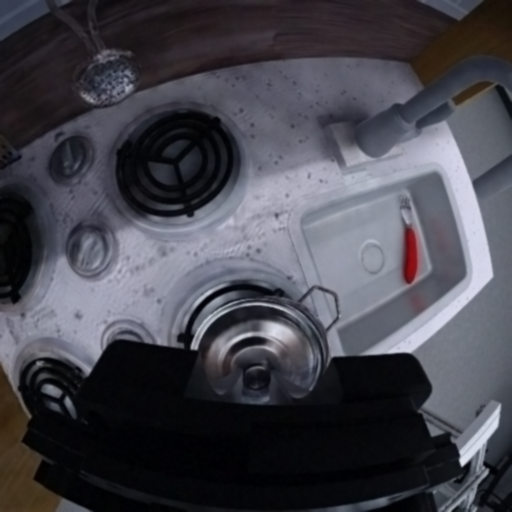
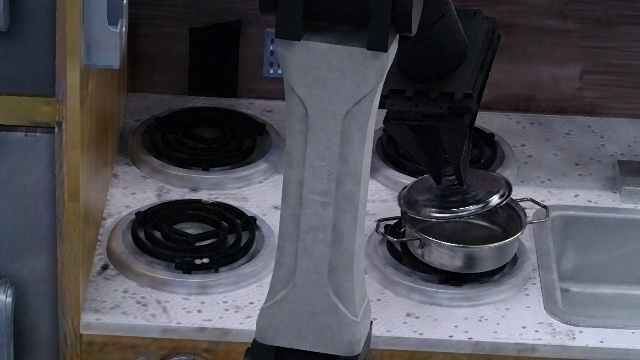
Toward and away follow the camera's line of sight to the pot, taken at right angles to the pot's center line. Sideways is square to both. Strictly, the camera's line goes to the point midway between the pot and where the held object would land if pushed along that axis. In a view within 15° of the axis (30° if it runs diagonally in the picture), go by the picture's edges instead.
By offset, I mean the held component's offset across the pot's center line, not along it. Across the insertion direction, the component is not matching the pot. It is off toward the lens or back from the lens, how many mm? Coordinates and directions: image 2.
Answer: Back from the lens, 7.9 mm.

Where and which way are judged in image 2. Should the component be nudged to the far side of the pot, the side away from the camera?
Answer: No

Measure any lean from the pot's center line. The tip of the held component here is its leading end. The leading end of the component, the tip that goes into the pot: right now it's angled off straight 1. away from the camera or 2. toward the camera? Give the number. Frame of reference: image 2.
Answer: 2

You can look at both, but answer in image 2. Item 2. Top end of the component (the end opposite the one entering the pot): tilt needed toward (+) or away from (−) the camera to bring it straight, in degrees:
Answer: 3°

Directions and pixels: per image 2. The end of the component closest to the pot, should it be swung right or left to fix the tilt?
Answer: It should be swung left.

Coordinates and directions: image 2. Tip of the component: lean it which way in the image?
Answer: Left

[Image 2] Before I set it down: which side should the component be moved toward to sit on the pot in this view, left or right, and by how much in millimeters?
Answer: Right, 8.6 millimeters
